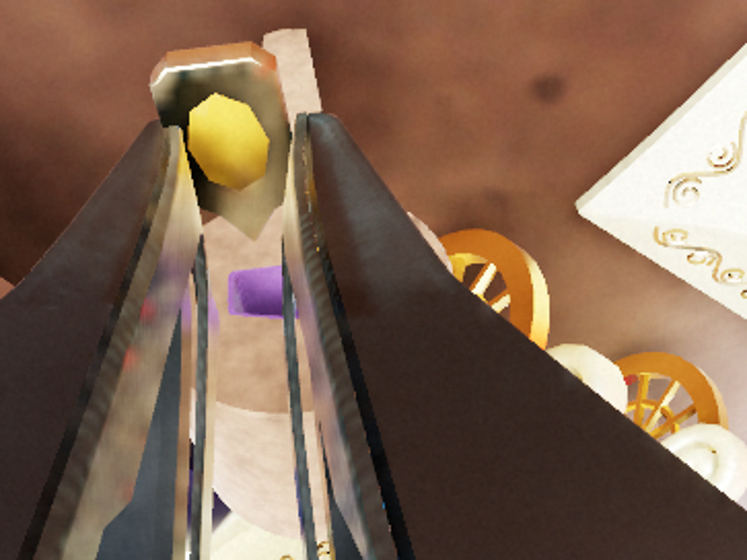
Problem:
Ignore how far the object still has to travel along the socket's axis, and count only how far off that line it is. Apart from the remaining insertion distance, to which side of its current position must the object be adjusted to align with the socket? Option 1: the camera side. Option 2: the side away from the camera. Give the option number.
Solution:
2
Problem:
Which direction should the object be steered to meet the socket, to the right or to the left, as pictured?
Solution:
It should be steered to the right.
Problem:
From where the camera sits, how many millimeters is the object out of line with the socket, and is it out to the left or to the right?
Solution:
3.5 mm, to the left
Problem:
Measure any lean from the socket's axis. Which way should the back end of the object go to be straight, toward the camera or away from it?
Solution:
Away from the camera, by 3.4°.
